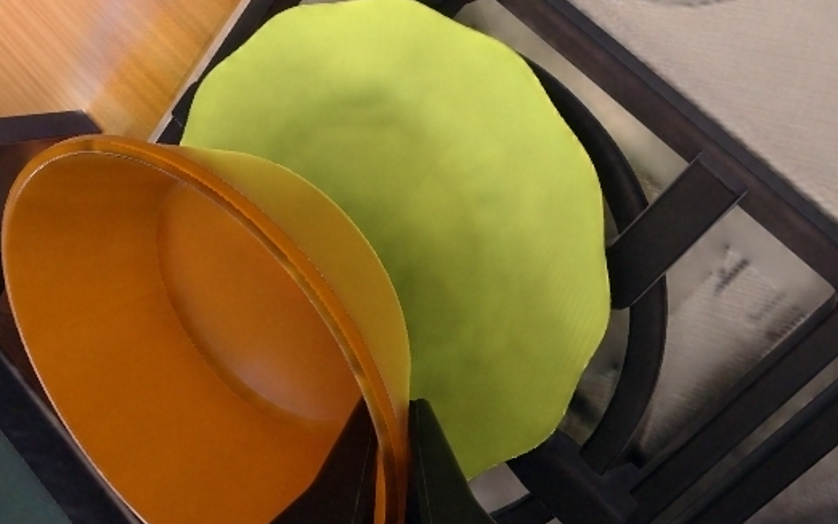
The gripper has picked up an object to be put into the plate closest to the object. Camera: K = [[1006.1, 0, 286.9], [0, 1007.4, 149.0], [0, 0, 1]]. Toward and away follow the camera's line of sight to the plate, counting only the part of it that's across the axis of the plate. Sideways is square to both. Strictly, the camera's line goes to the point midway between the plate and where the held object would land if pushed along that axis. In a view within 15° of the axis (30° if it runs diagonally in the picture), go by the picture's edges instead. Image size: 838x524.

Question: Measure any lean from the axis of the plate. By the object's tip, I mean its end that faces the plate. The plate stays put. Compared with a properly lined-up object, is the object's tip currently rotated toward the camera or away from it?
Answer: The tip is rotated 18° toward the camera.

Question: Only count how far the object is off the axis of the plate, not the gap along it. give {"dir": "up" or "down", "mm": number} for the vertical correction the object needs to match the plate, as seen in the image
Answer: {"dir": "up", "mm": 2}

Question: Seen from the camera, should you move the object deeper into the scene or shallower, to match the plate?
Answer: Deeper

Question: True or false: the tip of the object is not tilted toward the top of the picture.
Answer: False
